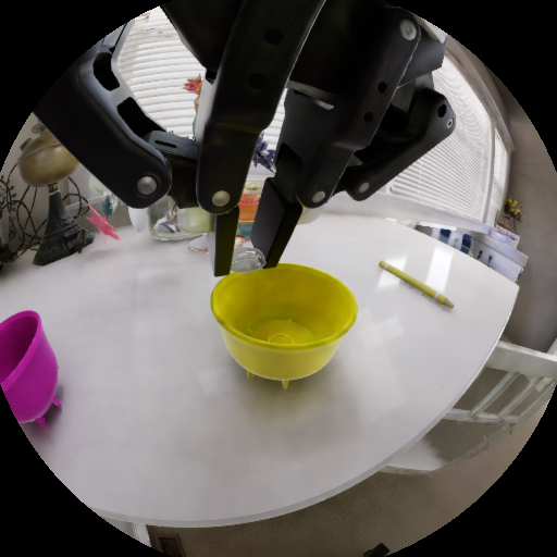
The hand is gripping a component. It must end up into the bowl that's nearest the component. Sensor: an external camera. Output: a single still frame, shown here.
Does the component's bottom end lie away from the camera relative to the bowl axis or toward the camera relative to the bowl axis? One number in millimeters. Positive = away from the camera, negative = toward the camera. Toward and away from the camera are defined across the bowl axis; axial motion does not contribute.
14.7

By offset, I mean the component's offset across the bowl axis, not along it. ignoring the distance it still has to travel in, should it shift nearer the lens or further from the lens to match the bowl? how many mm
nearer the lens, 14.7 mm

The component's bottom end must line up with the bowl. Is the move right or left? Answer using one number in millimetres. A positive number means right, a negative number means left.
17.4

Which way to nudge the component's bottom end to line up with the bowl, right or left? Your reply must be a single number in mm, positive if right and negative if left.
17.4

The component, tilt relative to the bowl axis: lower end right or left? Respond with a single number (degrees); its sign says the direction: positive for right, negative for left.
1

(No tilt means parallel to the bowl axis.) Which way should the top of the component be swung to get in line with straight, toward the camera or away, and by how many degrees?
Toward the camera, 3°

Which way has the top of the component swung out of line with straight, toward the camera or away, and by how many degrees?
Away from the camera, 3°
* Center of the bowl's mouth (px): (285, 292)
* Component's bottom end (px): (245, 266)
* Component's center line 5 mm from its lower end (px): (244, 255)
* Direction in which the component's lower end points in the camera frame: [-0.03, 0.90, 0.43]
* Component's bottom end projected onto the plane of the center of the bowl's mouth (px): (245, 274)
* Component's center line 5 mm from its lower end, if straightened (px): (244, 256)
